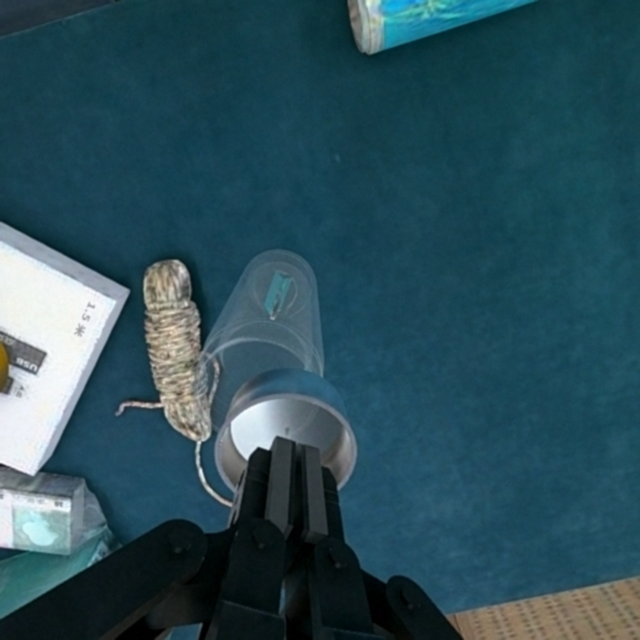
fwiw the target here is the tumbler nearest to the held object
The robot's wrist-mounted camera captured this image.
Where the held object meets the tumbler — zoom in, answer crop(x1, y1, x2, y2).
crop(120, 280, 450, 610)
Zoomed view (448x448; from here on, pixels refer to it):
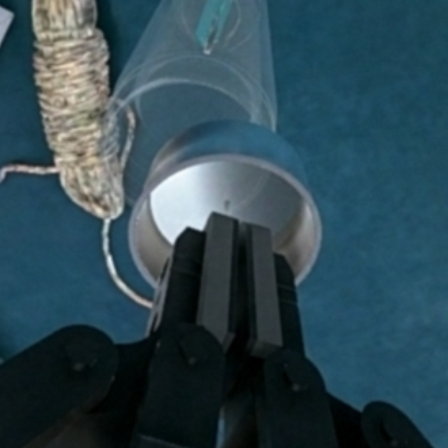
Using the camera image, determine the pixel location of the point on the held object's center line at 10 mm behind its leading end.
[226, 211]
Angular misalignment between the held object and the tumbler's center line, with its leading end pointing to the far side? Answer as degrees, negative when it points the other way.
0
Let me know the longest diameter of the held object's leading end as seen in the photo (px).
160 px
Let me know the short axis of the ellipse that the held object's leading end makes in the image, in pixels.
135 px
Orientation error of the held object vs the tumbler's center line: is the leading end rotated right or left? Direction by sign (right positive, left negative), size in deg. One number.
-1
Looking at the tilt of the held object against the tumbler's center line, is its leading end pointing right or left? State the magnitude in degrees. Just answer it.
Left, 1°
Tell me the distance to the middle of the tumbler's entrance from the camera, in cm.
20.5 cm
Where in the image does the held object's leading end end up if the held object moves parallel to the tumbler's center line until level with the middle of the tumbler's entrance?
[231, 137]
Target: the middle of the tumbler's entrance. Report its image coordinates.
[186, 154]
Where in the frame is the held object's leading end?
[227, 190]
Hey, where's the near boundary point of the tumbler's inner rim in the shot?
[195, 84]
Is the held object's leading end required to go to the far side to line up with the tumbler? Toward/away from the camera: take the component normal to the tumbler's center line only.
Yes
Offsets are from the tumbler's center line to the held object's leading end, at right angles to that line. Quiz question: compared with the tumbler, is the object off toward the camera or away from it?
Toward it
